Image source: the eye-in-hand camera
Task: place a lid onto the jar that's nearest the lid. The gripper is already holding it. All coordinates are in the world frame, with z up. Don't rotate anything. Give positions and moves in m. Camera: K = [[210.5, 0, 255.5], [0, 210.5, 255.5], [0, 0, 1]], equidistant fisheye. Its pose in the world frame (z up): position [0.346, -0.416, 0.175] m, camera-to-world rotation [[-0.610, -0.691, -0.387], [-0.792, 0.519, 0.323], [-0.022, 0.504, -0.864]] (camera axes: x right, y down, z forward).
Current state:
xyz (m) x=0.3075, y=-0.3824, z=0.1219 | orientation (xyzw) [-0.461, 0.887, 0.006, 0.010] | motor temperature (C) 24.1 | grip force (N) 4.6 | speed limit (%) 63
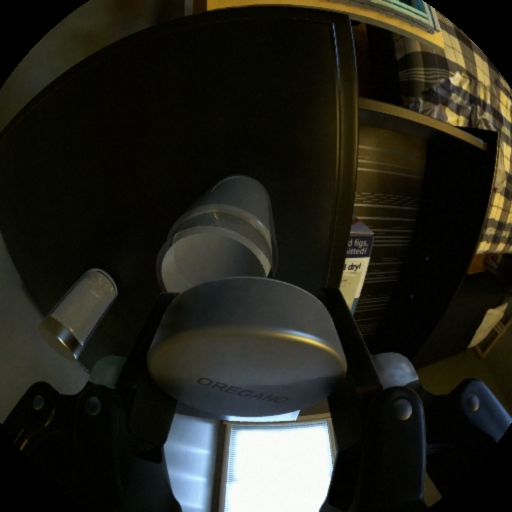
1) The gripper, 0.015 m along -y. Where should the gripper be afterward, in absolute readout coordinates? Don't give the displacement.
x=0.3075, y=-0.3974, z=0.1219
